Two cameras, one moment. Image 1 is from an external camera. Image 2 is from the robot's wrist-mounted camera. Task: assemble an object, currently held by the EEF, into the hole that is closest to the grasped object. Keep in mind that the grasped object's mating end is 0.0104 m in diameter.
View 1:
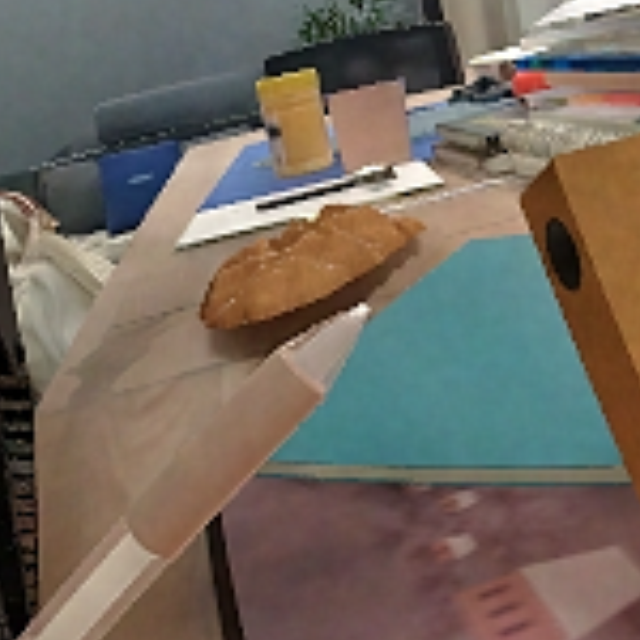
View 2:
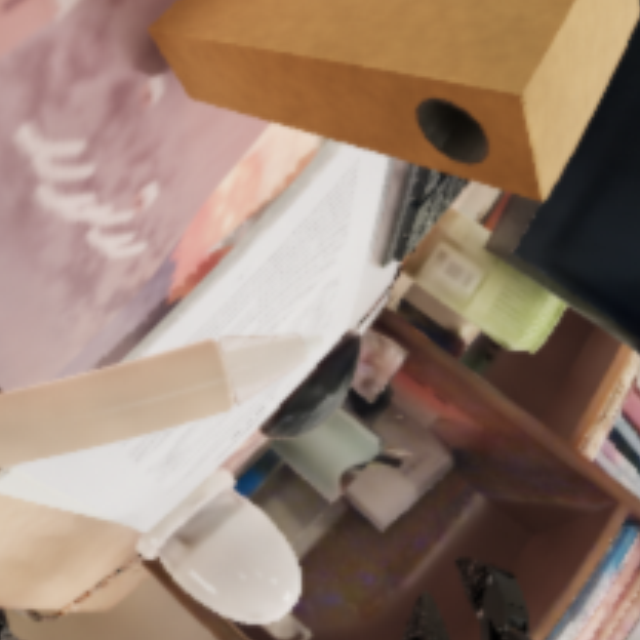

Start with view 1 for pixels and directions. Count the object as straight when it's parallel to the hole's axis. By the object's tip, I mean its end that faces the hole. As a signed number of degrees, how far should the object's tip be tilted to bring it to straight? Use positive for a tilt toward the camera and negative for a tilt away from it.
-13°
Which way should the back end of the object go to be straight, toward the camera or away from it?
Toward the camera, by 13°.
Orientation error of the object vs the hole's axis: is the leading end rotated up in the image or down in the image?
Up
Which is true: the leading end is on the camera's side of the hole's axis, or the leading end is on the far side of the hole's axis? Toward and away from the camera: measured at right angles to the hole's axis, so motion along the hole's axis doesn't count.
Camera's side
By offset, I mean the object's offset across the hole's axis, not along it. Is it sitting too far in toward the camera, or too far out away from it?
Too far in toward the camera
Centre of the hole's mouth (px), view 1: (562, 255)
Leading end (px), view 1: (366, 306)
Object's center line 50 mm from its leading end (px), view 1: (152, 532)
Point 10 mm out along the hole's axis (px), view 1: (509, 272)
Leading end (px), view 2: (322, 340)
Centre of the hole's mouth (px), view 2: (451, 132)
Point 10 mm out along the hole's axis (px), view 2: (416, 180)
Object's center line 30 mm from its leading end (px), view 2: (105, 406)
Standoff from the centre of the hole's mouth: 35.2 mm
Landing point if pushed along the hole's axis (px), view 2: (463, 158)
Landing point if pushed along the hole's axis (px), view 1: (571, 242)
